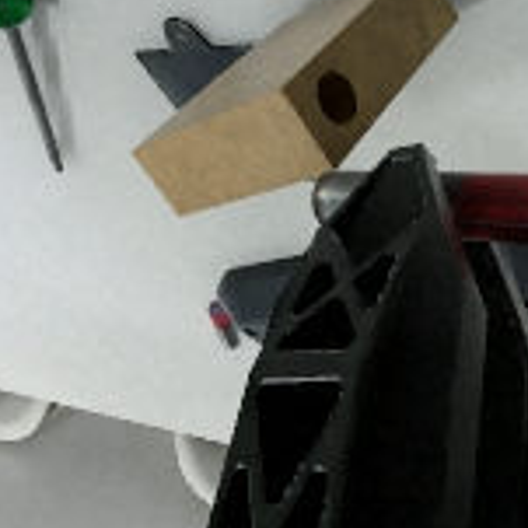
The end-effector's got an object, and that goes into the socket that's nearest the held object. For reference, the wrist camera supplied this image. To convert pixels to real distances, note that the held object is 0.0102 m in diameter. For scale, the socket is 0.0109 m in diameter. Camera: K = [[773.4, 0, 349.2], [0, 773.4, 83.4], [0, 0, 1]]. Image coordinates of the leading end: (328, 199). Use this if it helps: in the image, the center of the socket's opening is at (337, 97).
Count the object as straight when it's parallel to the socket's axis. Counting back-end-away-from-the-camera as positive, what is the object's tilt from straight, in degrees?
3 degrees
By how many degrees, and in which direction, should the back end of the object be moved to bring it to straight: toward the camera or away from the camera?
3°, toward the camera
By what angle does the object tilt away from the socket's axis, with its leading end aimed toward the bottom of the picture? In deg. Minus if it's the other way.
-13
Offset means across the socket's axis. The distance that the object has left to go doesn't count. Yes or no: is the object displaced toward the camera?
Yes
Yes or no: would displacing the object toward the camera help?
No
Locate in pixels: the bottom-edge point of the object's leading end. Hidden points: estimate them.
(331, 228)
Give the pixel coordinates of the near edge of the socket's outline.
(318, 102)
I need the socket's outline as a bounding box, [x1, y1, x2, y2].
[316, 71, 357, 125]
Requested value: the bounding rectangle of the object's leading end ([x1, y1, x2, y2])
[308, 169, 346, 229]
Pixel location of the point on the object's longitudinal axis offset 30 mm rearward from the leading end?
(481, 206)
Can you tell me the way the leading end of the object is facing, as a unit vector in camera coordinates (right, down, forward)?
[-0.79, 0.06, 0.61]
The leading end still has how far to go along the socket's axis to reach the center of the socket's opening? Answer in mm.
4.1 mm
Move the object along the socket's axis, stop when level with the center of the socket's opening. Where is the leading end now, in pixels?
(312, 203)
